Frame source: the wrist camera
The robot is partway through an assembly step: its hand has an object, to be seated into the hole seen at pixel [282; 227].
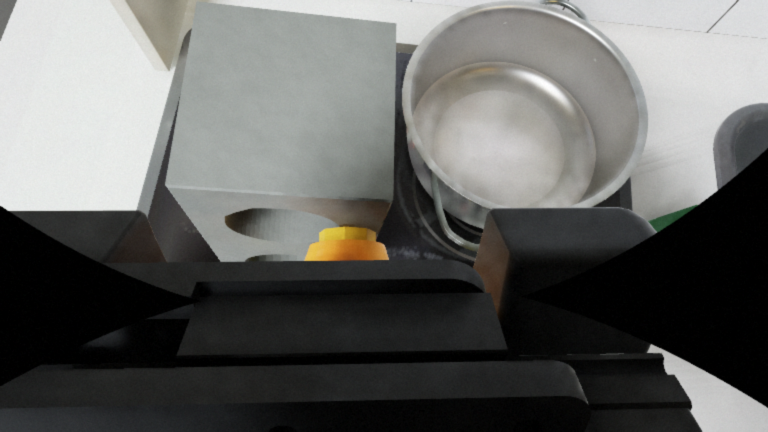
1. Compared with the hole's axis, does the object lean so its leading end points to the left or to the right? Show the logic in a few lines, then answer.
Leading end at [347, 232]
10 mm back along its center line: [346, 261]
If it were straight, that would be at [346, 261]
The difference has a component of 0.9 px to the right
At about 3.05 px/mm, that's 0.9 / 3.05 = 0.3 mm
Its back end leans asin(0.3 / 10) = 2° that way, so its leading end points to the left
Answer: left
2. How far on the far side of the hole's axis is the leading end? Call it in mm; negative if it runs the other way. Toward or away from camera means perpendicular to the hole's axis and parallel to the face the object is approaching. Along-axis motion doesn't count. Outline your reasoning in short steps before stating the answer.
Leading end at [347, 232], hole at [282, 227]
Gap along the axis ≈ 1.7 mm
Pushed straight in, it lands at [347, 227]
Its miss has a component of 4.0 px nearer to the camera
Scale that way ≈ 0.88 px/mm
Offset = 4.0 / 0.88 = 4.5 mm
Answer: -4.5
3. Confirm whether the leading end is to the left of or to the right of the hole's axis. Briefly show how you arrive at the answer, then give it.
Leading end at [347, 232], hole at [282, 227]
Gap along the axis ≈ 1.7 mm
Pushed straight in, it lands at [347, 227]
Its miss has a component of 64.8 px to the right
Scale that way ≈ 3.01 px/mm
Offset = 64.8 / 3.01 = 21.5 mm
Answer: right
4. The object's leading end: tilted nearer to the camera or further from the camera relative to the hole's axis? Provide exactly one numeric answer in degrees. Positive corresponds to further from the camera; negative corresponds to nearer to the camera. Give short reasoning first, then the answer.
If it were straight, the object would be seen about 73° from end-on
It's seen about 78° from end-on
Its back end leans 78 - 73 = 5° further from the camera, so its leading end points nearer to the camera
Answer: -5
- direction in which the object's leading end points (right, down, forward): [0.00, -0.97, 0.24]
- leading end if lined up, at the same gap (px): [282, 231]
